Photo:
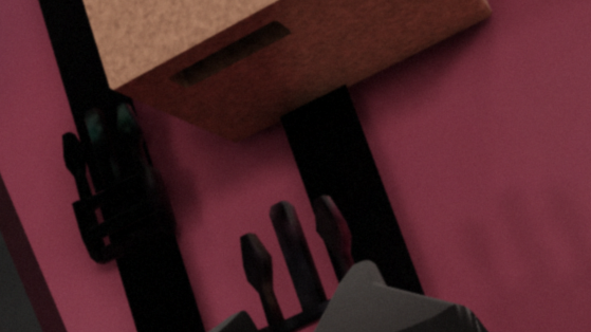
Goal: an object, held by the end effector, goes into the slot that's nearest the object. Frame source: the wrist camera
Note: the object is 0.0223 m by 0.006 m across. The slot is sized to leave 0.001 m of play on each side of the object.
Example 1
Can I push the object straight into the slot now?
Not yet. Twist the object 5 deg clockwise, as seen from its tail end. Then slide it straight in.
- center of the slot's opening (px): (229, 55)
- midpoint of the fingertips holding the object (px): (315, 316)
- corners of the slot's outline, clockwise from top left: (166, 78), (275, 19), (293, 32), (186, 88)
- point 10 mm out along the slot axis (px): (245, 102)
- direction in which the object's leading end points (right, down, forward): [-0.32, -0.91, 0.26]

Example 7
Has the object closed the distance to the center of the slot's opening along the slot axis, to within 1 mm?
no
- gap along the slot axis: 31.0 mm
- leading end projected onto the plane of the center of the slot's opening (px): (228, 56)
